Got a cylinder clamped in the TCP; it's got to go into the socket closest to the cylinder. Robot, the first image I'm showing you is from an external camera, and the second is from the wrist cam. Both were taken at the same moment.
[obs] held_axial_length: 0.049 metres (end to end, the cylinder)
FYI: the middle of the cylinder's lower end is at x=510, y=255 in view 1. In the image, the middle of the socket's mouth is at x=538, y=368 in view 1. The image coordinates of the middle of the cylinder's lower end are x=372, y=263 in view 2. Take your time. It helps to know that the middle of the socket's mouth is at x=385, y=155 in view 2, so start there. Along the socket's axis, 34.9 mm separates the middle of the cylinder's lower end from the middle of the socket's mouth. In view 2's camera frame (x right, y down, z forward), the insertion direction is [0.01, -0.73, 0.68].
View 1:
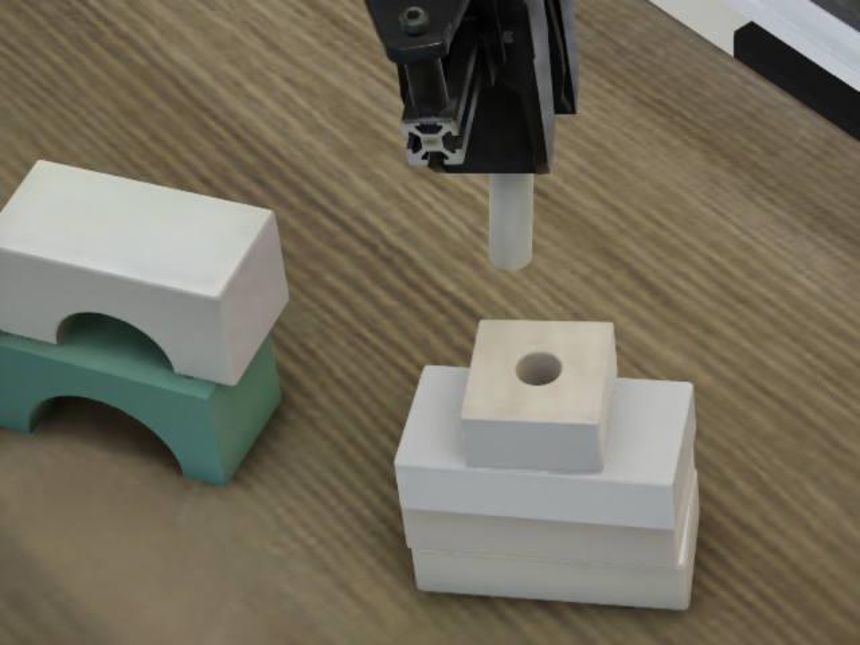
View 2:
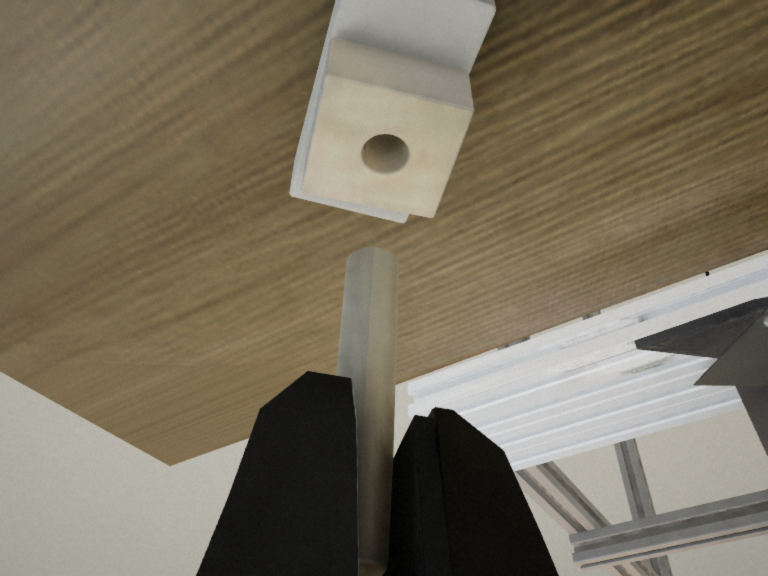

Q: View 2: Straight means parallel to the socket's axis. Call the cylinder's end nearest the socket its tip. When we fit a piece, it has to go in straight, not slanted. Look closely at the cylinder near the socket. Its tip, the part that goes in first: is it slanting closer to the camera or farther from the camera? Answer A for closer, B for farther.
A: A
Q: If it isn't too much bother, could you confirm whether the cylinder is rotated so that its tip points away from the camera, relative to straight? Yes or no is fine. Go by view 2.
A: No
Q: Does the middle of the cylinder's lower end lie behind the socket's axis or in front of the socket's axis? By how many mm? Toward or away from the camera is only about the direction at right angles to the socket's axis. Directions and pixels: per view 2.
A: In front, 3.5 mm
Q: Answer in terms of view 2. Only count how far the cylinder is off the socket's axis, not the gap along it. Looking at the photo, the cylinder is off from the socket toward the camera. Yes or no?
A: Yes
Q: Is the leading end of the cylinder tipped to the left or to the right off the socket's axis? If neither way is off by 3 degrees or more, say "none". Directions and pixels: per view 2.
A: none
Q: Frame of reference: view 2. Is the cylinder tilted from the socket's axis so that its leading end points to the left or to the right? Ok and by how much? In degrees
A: Right, 1.6 degrees
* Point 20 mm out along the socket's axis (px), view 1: x=531, y=299
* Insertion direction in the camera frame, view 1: [0.09, 0.71, 0.69]
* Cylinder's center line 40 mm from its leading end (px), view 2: x=358, y=498
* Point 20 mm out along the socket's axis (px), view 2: x=384, y=220
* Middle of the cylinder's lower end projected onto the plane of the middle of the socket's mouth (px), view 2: x=376, y=140
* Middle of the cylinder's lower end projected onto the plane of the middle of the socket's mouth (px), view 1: x=523, y=376
